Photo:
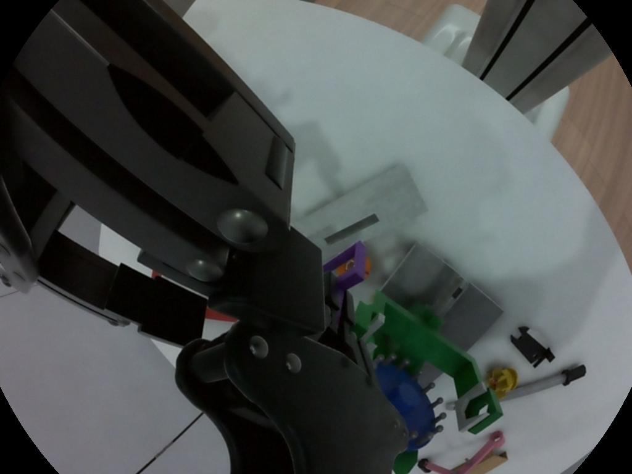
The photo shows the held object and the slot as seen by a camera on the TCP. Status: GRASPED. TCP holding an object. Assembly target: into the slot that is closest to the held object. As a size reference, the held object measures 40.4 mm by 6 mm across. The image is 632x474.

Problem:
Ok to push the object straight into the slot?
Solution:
No. Turn the object 11 degrees clockwise, as seen from its tail end. Shift the object 6.3 mm right and 1.1 mm away from the camera. Then push it straight in.

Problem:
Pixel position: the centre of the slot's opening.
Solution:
(350, 230)

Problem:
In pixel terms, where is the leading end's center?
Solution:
(336, 259)

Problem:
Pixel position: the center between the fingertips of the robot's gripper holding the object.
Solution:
(326, 288)

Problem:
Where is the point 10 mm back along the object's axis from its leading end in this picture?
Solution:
(333, 271)

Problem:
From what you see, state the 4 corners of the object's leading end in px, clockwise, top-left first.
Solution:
(309, 272), (359, 238), (365, 244), (315, 277)

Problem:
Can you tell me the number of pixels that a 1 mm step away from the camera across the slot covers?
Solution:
1.2

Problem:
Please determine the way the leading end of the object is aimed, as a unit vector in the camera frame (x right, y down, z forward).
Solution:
[0.20, -0.56, 0.80]

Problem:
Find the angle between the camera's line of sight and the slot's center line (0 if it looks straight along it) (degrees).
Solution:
31 degrees

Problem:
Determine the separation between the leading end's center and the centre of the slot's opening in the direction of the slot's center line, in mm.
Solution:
35.1 mm

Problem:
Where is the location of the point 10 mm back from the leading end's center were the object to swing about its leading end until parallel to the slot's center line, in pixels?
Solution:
(333, 270)

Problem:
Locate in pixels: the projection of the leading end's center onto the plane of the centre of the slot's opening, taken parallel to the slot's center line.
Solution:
(341, 227)
